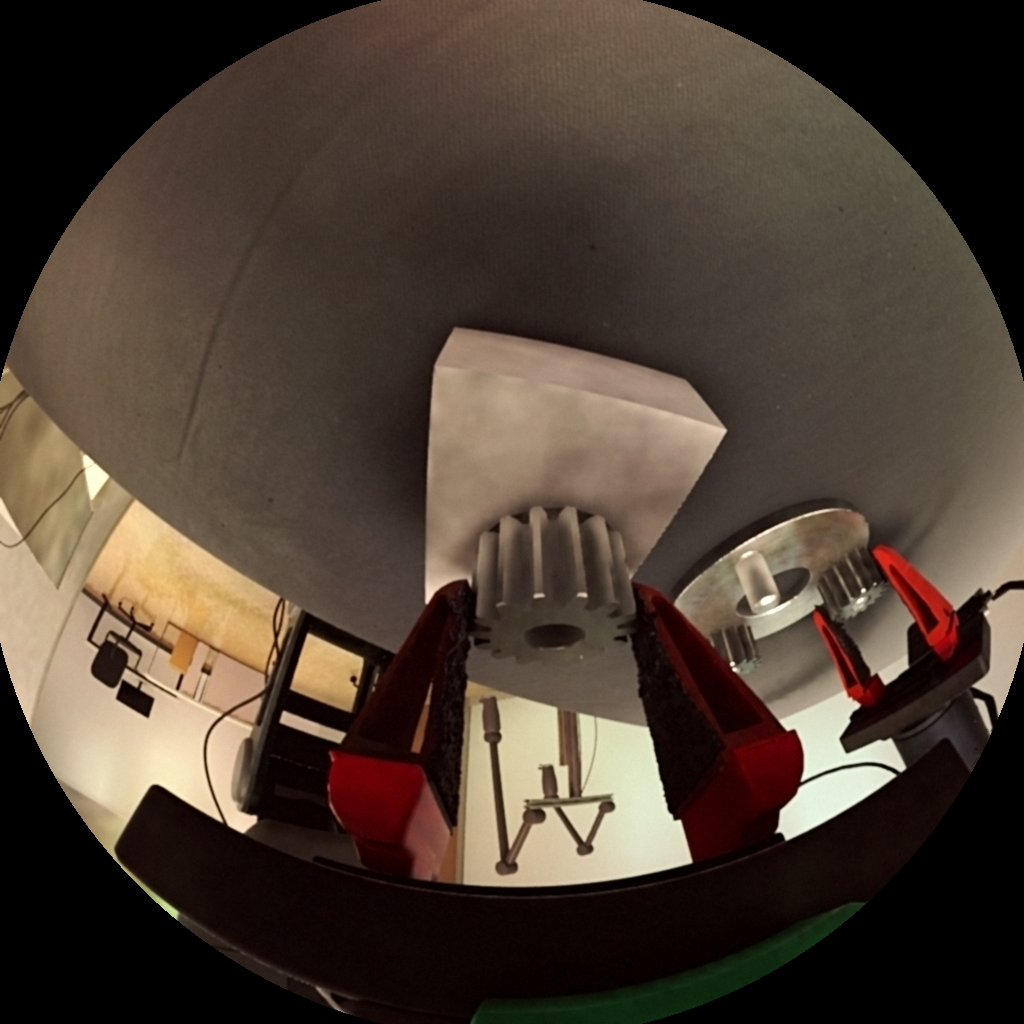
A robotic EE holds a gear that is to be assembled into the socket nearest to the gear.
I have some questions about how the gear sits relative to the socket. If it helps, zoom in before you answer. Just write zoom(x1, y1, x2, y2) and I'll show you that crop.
zoom(430, 410, 680, 660)
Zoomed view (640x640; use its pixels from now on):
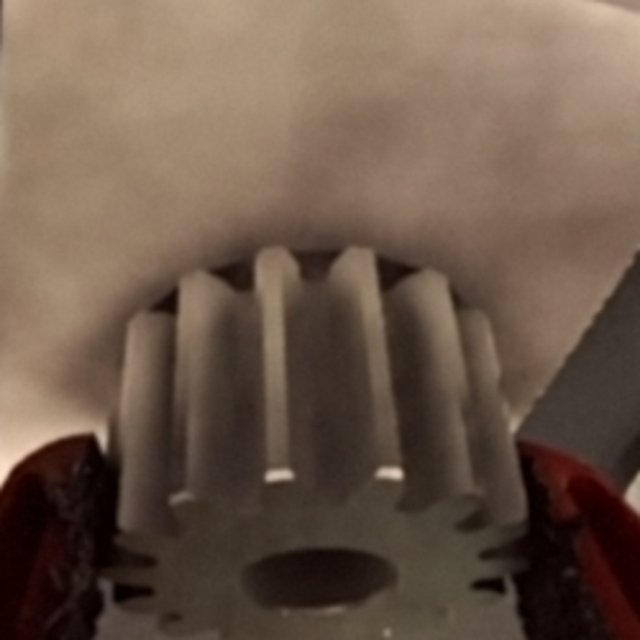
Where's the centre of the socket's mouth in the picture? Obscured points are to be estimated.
(305, 382)
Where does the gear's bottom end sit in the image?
(305, 376)
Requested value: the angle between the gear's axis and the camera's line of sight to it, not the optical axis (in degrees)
53
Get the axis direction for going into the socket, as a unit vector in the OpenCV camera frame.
[0.01, -0.71, 0.71]
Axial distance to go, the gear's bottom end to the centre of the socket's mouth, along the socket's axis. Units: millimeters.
3 mm
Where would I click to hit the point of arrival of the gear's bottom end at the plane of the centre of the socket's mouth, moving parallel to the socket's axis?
(304, 358)
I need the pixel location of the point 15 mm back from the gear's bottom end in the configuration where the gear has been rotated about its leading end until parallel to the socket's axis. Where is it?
(313, 492)
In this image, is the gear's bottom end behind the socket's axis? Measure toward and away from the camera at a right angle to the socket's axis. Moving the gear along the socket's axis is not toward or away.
No
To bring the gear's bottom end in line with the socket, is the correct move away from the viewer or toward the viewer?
Away
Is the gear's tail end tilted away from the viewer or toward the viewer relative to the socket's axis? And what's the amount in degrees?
1 degree away
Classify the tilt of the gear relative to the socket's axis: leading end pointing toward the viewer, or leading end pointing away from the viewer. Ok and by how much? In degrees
1 degree toward
